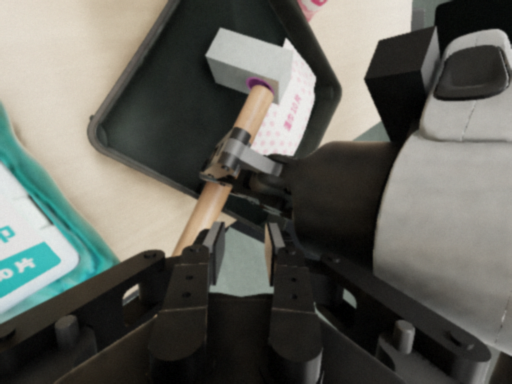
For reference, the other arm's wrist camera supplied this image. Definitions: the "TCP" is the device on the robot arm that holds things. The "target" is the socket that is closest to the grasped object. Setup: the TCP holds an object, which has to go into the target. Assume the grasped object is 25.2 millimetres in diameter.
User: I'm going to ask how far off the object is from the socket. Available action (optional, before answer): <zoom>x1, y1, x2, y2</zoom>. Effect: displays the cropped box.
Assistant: <zoom>230, 60, 330, 160</zoom>
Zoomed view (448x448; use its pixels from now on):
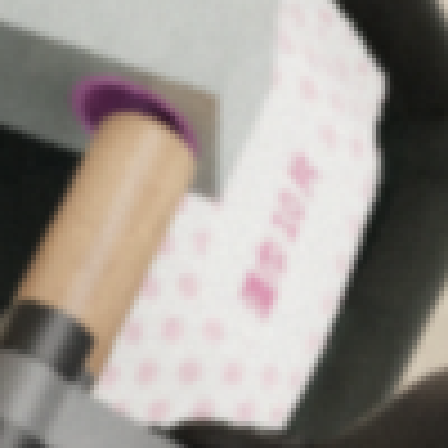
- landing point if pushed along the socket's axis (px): (153, 136)
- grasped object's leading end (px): (149, 145)
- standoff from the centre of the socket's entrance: 2.5 mm
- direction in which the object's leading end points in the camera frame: [0.40, -0.90, 0.17]
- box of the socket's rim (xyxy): [82, 85, 186, 164]
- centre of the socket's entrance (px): (134, 126)
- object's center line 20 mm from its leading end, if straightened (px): (115, 216)
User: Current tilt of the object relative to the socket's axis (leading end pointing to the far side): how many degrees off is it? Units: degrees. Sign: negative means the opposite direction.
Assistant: 1.2
